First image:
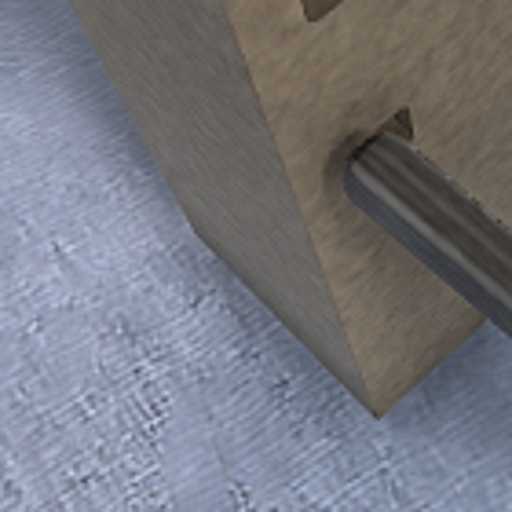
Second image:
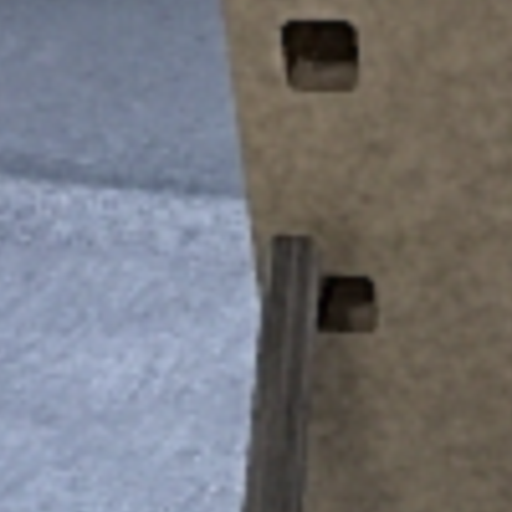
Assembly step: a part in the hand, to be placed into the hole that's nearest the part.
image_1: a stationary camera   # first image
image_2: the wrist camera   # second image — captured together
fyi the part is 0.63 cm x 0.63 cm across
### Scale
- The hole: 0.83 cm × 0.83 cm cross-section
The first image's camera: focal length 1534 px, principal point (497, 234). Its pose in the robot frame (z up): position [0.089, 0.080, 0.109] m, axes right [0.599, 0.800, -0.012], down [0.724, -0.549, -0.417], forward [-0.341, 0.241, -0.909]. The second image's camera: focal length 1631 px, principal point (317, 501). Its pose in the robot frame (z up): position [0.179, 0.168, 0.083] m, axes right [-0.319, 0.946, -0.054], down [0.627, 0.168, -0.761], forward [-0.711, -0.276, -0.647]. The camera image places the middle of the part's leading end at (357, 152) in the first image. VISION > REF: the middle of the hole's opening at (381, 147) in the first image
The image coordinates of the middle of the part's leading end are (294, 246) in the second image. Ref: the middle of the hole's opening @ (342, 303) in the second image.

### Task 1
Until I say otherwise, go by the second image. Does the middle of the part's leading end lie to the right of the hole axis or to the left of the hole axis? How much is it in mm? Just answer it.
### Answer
Left, 7.7 mm

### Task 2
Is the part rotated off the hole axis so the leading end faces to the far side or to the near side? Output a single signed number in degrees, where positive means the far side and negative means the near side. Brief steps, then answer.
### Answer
If it were straight, the part would be seen about 34° from end-on
It's seen about 47° from end-on
Its rear end leans 47 - 34 = 13° to the far side, so its leading end points to the near side
Answer: -13

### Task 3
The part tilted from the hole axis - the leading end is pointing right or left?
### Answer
Left

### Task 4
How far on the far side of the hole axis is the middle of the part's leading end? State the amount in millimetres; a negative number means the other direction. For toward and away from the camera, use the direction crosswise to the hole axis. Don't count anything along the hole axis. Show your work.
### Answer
The second image: leading end at (294, 246), hole at (342, 303)
The first image: leading end at (357, 152), hole at (381, 147)
Let g be the gap along the axis, d the offset away from the second image's camera, and s the offset to the right in the second image
s ≈ -7.7 mm
In the second image it looks -4.4 mm out along the axis: 0.58 g + 0.81 d + 0.03 s = -4.4
In the first image it looks -1.3 mm out along the axis: 0.92 g + 0.32 d + 0.24 s = -1.3
Solving: g = 3.2 mm, d = -7.4 mm
Answer: -7.4

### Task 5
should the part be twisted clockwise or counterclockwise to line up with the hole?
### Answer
counterclockwise

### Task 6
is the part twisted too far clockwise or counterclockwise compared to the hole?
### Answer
clockwise

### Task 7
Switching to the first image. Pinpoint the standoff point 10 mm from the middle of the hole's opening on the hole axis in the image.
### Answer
(449, 212)

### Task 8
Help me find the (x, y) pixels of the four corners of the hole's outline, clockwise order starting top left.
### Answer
(344, 156), (408, 101), (415, 140), (355, 192)

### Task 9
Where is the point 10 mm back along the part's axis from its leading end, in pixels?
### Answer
(439, 222)

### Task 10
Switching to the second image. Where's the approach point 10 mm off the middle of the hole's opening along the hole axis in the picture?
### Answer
(326, 351)

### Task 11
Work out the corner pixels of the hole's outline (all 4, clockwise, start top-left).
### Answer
(305, 273), (374, 275), (378, 334), (312, 331)

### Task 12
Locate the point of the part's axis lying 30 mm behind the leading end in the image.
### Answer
(277, 457)

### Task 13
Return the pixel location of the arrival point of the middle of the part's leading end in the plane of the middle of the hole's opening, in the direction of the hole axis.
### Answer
(299, 232)

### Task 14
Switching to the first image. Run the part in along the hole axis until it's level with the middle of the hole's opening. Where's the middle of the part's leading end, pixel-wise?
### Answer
(335, 131)
